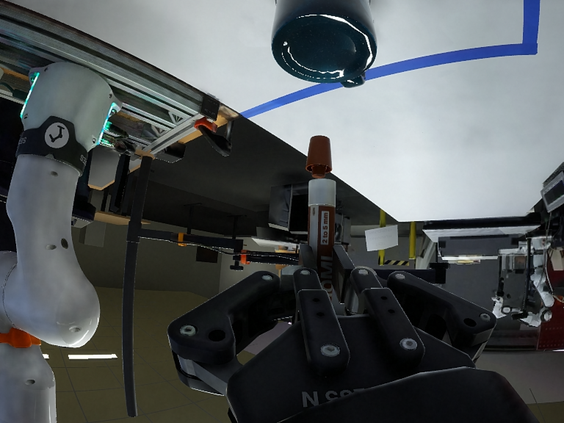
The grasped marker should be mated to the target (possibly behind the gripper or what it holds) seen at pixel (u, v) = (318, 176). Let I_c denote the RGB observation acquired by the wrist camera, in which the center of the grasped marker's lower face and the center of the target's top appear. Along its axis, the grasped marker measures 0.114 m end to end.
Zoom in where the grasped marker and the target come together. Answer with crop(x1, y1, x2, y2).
crop(270, 130, 370, 230)
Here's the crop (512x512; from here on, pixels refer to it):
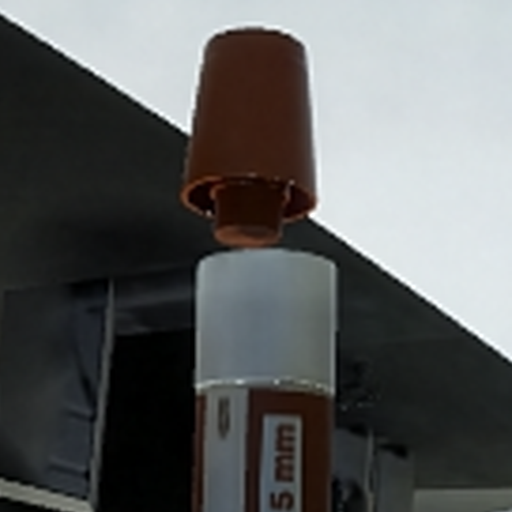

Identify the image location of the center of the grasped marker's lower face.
[266, 265]

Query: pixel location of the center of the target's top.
[247, 236]

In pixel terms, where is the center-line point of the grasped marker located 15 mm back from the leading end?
[265, 380]

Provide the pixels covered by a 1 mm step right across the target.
7.4

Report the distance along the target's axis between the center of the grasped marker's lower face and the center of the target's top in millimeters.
5.9 mm

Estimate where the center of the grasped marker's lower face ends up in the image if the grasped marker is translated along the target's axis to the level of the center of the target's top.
[268, 222]

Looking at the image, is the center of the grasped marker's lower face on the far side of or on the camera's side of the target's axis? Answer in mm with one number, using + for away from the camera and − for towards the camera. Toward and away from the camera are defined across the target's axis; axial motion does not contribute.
-5.9

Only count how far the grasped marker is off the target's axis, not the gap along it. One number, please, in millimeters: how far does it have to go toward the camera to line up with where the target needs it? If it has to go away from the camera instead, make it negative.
-5.9 mm

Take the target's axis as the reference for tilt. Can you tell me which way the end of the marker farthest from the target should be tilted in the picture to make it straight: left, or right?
Left

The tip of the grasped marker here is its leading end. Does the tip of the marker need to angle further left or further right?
Further right

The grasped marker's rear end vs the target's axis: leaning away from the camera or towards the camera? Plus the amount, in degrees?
4 degrees away

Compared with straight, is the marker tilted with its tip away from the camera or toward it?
It's tilted with its tip toward the camera.
